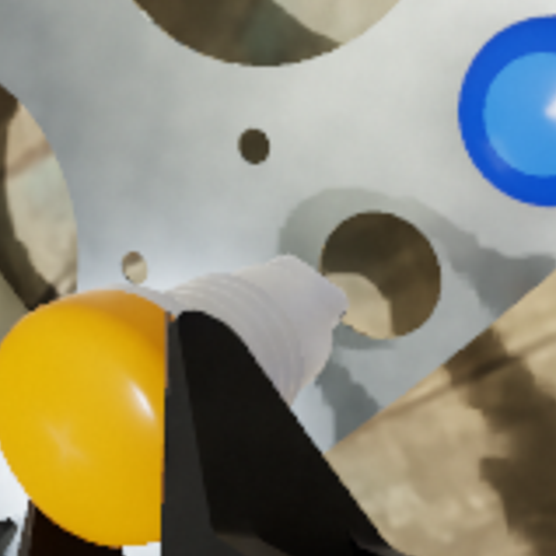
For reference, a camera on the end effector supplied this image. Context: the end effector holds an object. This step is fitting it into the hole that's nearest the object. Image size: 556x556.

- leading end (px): (301, 309)
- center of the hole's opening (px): (378, 276)
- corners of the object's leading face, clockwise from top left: (292, 247), (357, 296), (310, 369), (249, 321)
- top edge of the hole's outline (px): (379, 211)
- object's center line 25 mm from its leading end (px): (205, 366)
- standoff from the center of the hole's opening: 25.3 mm
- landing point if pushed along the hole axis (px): (373, 268)
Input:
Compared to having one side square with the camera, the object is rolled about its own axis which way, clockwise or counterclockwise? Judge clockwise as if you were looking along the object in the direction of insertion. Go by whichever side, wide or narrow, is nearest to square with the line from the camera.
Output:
counterclockwise
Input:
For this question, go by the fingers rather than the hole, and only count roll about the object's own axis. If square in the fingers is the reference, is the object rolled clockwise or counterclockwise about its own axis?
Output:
counterclockwise
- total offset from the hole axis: 1.5 mm
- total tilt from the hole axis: 1°
